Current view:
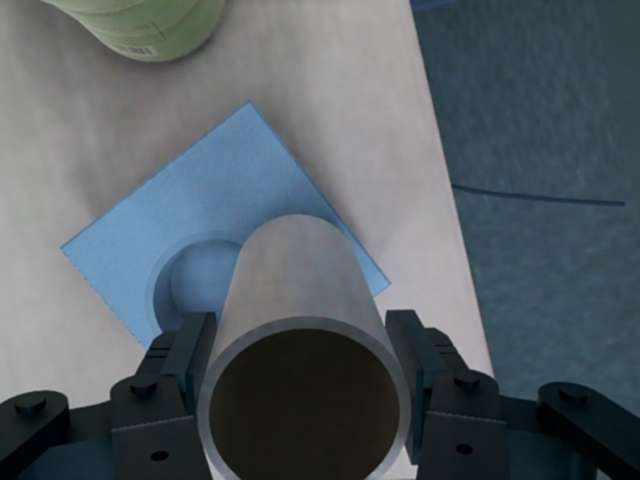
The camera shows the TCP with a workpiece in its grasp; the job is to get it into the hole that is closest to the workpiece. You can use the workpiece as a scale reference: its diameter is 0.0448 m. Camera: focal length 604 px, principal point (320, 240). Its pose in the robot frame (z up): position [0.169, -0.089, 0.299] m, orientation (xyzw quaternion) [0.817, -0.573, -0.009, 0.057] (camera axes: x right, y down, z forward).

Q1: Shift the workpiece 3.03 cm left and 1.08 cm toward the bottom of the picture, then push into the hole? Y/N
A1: No. Tilt the workpiece's tail end 9° toward the top of the picture, pivoting on its leading end. Then make that move, and guide it straight in.
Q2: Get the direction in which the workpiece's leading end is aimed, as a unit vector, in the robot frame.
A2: [0.14, 0.05, -0.99]
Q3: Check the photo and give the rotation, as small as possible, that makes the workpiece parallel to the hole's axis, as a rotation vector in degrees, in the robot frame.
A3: [-3, 8, 0]
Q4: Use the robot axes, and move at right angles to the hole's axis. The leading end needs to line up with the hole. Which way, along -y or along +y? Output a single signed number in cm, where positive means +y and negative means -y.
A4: 2.47
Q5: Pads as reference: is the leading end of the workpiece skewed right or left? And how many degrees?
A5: 0°
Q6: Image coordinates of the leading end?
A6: (297, 274)
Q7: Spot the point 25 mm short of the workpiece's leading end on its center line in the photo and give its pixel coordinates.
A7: (298, 297)
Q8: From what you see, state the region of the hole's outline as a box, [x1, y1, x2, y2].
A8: [153, 239, 278, 361]
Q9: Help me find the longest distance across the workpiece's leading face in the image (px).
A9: 123
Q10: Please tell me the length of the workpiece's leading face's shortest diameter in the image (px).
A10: 116
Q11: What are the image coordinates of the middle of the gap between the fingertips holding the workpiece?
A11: (302, 352)
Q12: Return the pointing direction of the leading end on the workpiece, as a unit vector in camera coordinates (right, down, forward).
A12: [-0.05, -0.25, 0.97]
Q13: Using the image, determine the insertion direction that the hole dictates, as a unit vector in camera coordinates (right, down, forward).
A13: [-0.05, -0.10, 0.99]
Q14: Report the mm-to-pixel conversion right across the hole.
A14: 2.7
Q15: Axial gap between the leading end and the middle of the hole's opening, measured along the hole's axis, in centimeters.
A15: Unclear from nearly end-on: roughly 0.00 to 1.90 cm. A side view would help.
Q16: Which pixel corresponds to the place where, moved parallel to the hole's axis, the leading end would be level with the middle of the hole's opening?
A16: (297, 272)
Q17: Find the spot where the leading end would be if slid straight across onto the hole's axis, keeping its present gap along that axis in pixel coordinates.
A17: (214, 304)
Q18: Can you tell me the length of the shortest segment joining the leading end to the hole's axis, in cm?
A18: 3.21
